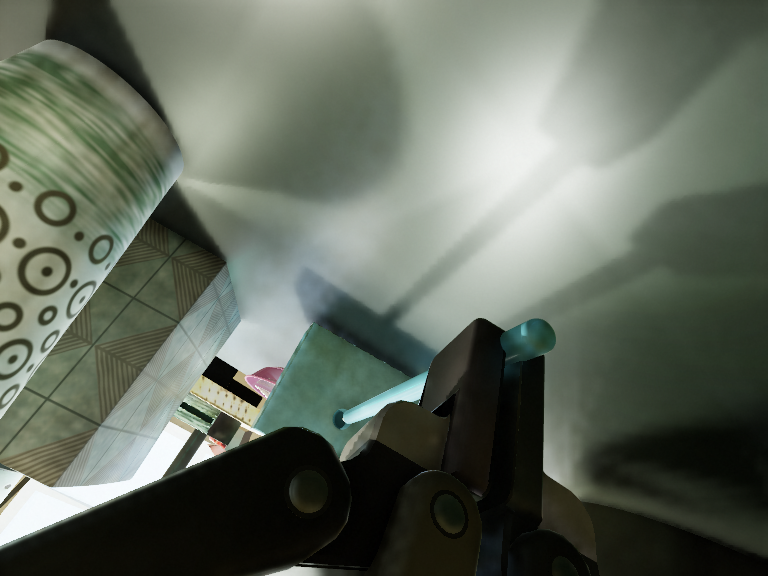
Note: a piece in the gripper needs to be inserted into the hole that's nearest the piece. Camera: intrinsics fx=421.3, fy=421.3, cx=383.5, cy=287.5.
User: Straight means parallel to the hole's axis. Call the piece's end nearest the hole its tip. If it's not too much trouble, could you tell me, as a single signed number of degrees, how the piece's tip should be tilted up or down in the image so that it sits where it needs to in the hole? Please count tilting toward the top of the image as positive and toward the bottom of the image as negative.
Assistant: +3°

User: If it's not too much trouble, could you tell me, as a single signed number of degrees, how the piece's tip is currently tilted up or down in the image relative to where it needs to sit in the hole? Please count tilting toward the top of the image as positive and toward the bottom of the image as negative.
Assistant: -3°

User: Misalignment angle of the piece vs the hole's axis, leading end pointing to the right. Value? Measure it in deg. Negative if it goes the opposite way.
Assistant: 3

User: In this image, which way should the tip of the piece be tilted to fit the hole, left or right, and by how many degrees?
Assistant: Left, 3 degrees
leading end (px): (343, 419)
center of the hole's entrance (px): (342, 419)
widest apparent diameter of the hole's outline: 21 px
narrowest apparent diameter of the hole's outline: 19 px
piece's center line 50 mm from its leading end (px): (367, 409)
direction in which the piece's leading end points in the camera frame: [-0.30, 0.37, 0.88]
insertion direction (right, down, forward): [-0.34, 0.31, 0.89]
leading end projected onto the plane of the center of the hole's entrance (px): (343, 419)
